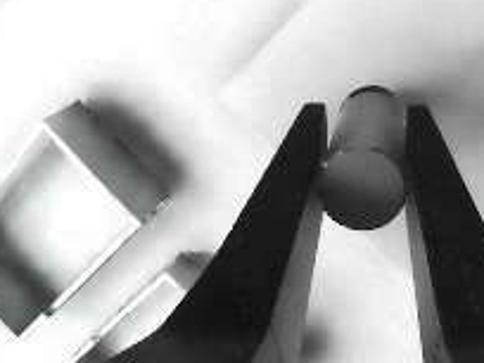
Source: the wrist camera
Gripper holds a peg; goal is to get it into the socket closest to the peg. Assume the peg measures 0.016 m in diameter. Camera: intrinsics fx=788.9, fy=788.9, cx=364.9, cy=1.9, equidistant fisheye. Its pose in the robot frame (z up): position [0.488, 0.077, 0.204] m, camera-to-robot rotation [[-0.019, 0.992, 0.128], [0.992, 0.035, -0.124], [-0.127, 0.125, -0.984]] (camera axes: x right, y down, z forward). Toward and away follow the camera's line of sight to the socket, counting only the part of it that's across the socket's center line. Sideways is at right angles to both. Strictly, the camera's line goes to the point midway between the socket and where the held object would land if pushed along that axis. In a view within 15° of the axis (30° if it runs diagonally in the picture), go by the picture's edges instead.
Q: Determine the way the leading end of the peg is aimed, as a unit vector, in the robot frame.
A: [0.04, -0.09, -1.00]
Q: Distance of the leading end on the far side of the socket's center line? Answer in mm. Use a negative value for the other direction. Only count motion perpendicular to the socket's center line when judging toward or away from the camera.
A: 0
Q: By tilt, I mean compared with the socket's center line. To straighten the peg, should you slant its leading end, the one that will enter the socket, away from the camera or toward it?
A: toward
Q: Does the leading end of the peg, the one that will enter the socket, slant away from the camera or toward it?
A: away
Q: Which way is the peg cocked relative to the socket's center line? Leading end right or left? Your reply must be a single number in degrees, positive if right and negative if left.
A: -4
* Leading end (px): (371, 124)
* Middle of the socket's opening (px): (373, 119)
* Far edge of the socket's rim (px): (360, 149)
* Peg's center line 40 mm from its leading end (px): (364, 174)
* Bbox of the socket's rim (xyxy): [339, 86, 408, 152]
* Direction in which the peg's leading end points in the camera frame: [0.04, -0.08, 1.00]
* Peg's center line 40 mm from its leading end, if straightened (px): (345, 182)
